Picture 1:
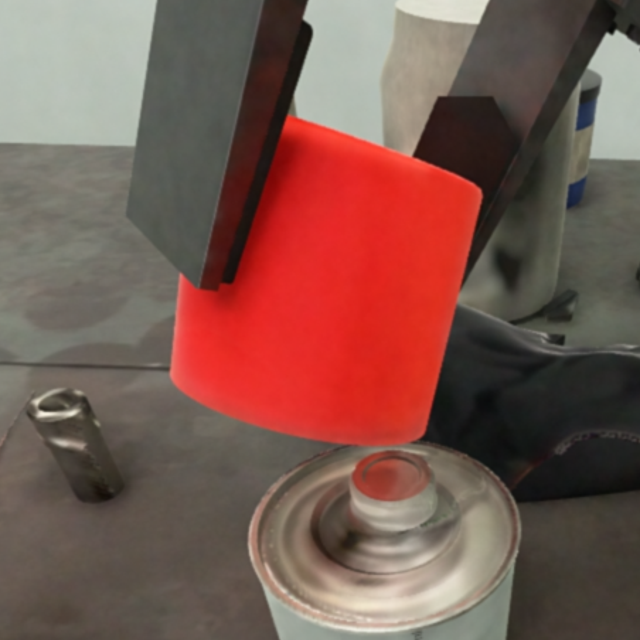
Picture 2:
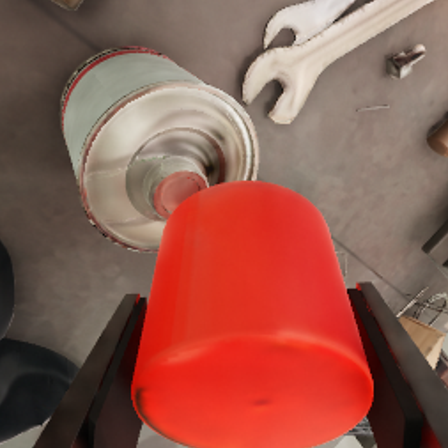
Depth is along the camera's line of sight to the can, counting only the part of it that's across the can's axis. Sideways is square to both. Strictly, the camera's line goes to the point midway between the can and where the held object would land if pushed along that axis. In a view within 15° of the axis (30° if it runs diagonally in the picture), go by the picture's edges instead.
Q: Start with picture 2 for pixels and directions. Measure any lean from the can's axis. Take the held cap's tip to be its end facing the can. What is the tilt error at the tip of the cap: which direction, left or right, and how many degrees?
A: Right, 25°
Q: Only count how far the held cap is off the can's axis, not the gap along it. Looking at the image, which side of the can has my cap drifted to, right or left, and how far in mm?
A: Right, 6 mm
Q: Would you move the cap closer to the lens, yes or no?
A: Yes
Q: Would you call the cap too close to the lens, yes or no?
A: No
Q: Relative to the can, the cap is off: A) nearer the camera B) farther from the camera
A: B
